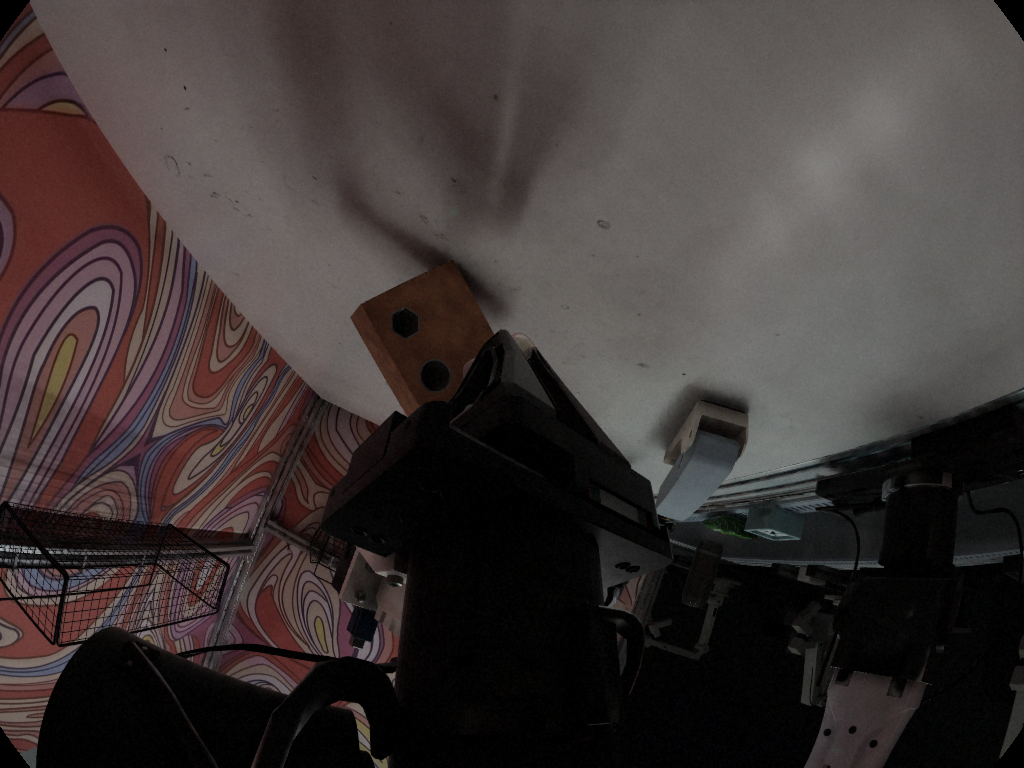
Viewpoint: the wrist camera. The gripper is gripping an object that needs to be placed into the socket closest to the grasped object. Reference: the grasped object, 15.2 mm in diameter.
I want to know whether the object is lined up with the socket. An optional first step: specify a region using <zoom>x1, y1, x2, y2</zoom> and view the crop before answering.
<zoom>380, 260, 570, 450</zoom>
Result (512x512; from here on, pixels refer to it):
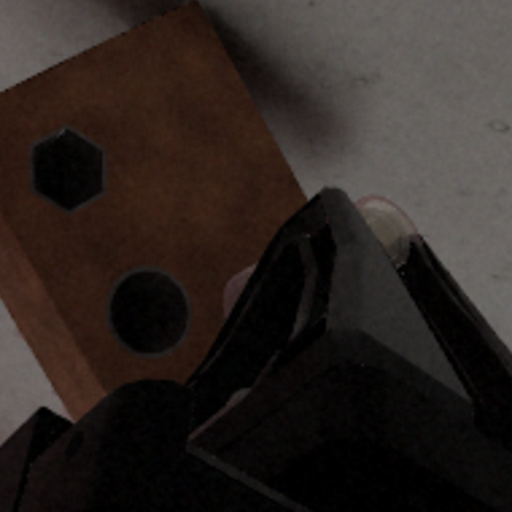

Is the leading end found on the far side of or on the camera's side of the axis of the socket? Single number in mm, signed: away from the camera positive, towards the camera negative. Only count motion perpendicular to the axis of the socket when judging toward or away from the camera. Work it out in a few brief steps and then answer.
Leading end at (256,311), socket at (149,312)
Gap along the axis ≈ 31.0 mm
Pushed straight in, it lands at (187,329)
Its miss has a component of 31.7 px away from the camera
Scale that way ≈ 4.41 px/mm
Offset = 31.7 / 4.41 = 7.2 mm
Final answer: 7.2

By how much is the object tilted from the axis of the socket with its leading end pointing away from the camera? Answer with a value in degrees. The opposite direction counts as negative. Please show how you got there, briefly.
If it were straight, the object would be seen about 29° from end-on
It's seen about 42° from end-on
Its tail end leans 42 - 29 = 13° away from the camera, so its leading end points towards the camera
Final answer: -13

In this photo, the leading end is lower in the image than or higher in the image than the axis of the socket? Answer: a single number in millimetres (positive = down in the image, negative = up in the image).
5.5
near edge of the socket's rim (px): (112,322)
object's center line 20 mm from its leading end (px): (324,273)
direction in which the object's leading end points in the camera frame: [-0.65, 0.31, 0.70]
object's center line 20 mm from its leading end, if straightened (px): (311,296)
